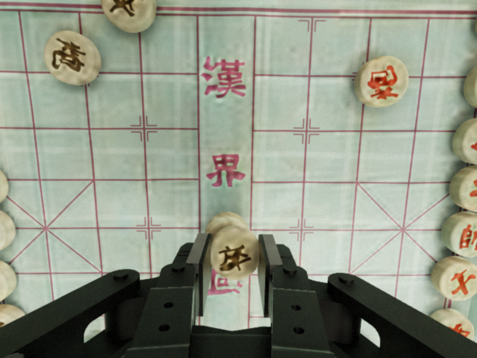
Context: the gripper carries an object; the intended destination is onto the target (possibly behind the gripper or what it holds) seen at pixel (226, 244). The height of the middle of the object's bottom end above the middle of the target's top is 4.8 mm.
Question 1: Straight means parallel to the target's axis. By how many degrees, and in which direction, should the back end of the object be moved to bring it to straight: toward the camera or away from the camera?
9.0°, away from the camera
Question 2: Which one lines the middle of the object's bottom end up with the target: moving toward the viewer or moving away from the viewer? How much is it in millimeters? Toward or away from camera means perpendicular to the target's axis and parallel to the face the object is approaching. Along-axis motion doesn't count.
0 mm
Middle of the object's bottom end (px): (235, 249)
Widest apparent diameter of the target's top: 48 px
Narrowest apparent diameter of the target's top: 44 px
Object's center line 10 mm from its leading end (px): (234, 255)
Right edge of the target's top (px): (250, 245)
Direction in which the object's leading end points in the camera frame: [0.00, -0.04, 1.00]
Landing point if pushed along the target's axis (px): (235, 245)
